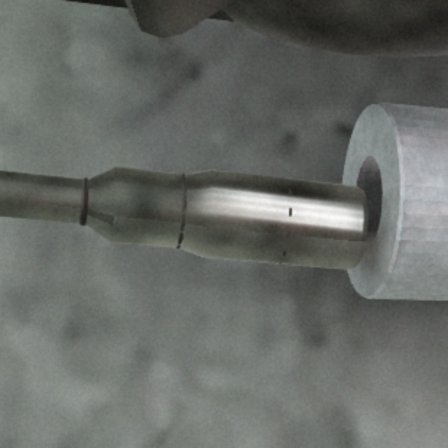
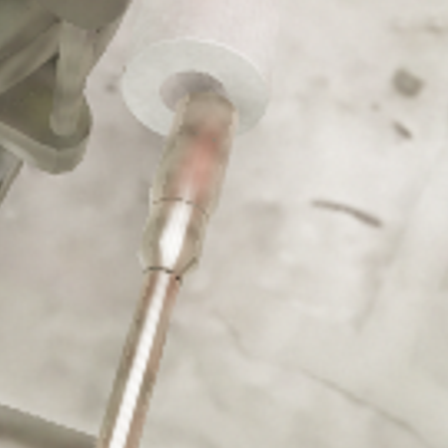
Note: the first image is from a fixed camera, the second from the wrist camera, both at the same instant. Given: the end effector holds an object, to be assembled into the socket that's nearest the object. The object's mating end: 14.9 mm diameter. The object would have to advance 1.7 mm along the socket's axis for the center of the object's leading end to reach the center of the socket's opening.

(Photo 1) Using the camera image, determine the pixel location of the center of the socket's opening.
(367, 201)
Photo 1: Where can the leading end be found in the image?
(357, 228)
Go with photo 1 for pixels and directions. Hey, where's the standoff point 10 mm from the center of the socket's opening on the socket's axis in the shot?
(312, 197)
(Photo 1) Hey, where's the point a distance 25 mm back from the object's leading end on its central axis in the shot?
(213, 214)
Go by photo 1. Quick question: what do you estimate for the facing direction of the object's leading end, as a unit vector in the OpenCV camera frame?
[0.93, 0.06, 0.35]
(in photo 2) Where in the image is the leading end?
(207, 111)
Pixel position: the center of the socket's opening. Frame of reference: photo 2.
(193, 95)
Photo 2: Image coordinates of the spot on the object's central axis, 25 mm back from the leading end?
(184, 196)
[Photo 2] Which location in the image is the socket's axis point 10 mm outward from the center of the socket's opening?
(186, 127)
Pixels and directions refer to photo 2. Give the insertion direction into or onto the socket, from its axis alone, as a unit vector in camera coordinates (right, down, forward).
[0.24, -0.78, 0.58]
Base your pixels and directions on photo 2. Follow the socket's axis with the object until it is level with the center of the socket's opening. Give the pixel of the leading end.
(208, 106)
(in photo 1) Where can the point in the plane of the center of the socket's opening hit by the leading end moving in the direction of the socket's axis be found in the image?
(366, 228)
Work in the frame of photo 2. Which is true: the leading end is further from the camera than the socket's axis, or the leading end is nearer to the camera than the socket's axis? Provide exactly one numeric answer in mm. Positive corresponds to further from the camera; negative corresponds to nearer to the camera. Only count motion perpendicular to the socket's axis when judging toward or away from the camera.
+2.8
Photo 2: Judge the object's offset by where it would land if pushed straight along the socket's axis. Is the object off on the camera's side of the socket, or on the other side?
the other side
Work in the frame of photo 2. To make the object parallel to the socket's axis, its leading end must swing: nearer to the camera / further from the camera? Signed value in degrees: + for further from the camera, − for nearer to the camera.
+1
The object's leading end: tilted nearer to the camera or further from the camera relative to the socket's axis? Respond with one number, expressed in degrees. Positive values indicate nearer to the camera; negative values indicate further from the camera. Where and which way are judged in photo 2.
+1
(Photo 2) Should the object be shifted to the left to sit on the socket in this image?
Yes
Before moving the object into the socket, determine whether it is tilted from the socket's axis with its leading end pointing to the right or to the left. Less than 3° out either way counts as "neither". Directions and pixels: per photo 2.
Right
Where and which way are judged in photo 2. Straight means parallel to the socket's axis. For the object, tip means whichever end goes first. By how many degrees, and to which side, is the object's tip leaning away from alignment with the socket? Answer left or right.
4 degrees, right
